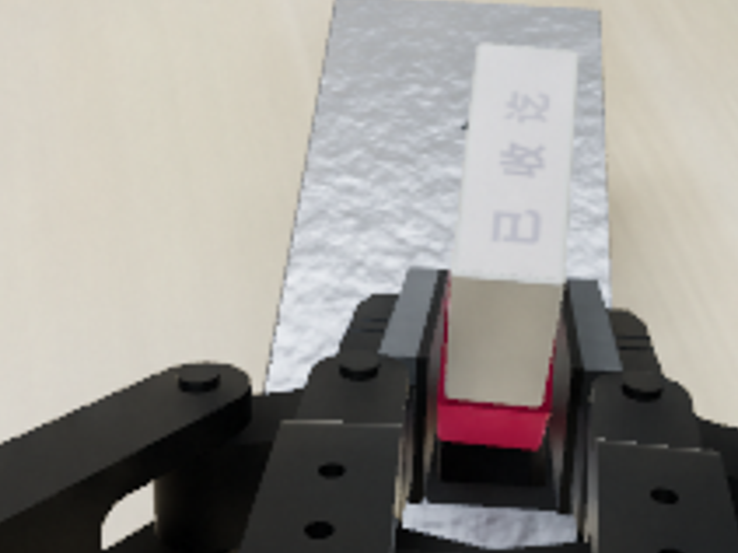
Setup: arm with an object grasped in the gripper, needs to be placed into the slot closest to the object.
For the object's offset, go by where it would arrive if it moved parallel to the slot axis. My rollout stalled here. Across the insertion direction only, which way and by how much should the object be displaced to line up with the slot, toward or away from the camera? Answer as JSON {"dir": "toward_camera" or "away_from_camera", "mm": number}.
{"dir": "toward_camera", "mm": 4.1}
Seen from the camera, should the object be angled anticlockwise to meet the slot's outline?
Yes
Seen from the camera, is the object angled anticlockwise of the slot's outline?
No
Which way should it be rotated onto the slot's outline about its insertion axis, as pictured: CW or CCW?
CCW
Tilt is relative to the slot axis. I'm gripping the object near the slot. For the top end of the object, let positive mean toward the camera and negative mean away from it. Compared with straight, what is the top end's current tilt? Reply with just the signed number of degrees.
8
